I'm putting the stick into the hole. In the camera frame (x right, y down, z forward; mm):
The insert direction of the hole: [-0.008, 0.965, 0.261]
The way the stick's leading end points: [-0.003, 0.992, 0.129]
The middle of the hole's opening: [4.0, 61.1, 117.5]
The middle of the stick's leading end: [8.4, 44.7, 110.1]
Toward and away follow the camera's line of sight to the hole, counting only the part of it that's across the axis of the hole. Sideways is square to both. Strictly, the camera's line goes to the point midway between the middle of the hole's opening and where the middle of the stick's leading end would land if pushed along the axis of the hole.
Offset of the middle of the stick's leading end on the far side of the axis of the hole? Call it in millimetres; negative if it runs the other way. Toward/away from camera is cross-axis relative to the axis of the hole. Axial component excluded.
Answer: -2.6
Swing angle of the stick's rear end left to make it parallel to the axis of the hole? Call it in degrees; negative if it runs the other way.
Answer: -1
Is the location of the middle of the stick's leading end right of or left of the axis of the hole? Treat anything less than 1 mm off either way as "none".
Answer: right
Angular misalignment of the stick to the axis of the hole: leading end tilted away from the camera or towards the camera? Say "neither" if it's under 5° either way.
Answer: towards
